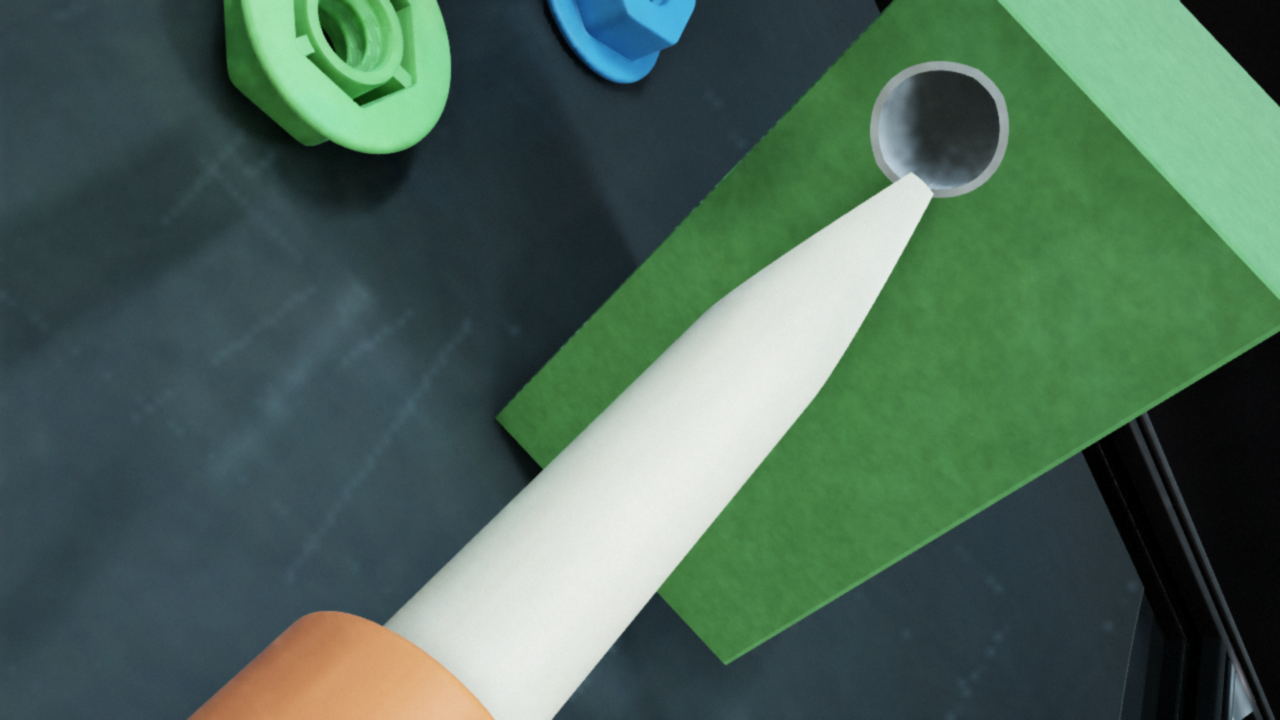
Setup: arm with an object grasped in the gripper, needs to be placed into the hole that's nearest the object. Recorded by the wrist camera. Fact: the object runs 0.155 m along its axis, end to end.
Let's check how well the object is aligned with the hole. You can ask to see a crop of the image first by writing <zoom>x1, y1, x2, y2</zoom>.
<zoom>670, 30, 1150, 510</zoom>
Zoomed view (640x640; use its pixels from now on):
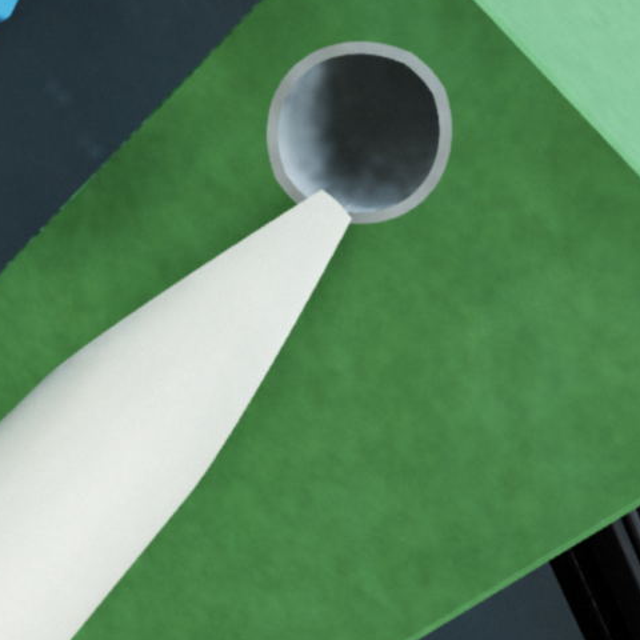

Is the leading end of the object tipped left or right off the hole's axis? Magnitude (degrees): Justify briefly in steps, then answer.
Leading end at [287, 250]
30 mm back along its center line: [110, 443]
If it were straight, that would be at [132, 414]
The difference has a component of 22.4 px left
At about 14.51 px/mm, that's 22.4 / 14.51 = 1.5 mm
Its back end leans asin(1.5 / 30) = 3° that way, so its leading end points right
Answer: right, 3°

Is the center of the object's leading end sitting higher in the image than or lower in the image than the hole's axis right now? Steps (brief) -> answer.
Leading end at [287, 250], hole at [356, 135]
Gap along the axis ≈ 13.3 mm
Pushed straight in, it lands at [339, 195]
Its miss has a component of 62.7 px toward the bottom of the picture
Scale that way ≈ 11.42 px/mm
Offset = 62.7 / 11.42 = 5.5 mm
Answer: lower

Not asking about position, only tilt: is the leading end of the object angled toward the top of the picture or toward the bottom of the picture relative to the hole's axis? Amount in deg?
up, 5°

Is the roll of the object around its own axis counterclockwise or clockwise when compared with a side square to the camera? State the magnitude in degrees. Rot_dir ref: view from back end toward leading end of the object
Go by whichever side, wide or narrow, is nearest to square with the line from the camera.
clockwise, 3°

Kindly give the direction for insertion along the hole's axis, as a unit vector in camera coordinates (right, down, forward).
[0.48, -0.44, 0.76]

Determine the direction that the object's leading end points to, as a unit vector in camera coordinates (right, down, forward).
[0.53, -0.50, 0.68]
